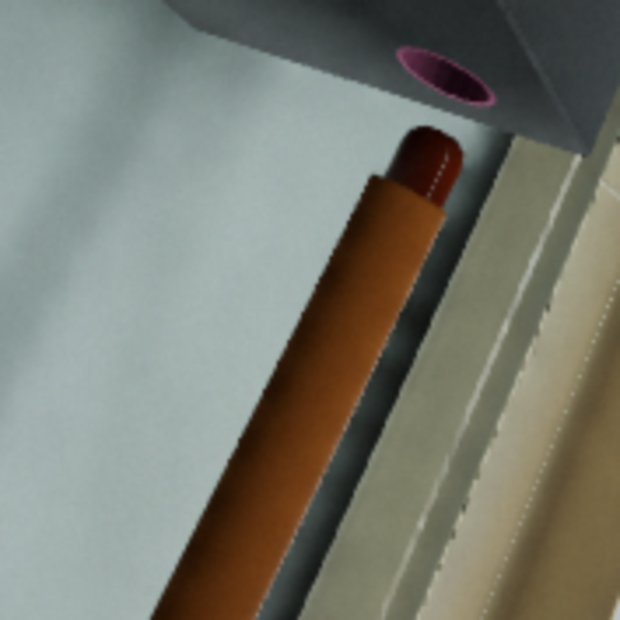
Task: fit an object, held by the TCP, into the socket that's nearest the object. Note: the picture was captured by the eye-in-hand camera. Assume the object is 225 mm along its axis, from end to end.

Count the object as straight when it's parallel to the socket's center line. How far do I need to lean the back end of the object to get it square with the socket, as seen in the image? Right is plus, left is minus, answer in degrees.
2°

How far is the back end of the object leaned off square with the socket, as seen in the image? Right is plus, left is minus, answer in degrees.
-2°

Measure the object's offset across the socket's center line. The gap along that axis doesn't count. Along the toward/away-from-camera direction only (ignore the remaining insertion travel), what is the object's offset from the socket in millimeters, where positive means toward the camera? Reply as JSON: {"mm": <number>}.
{"mm": 3}

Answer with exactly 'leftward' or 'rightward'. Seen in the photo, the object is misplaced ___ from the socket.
rightward

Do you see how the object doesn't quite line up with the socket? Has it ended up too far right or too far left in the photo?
It's ended up too far right.
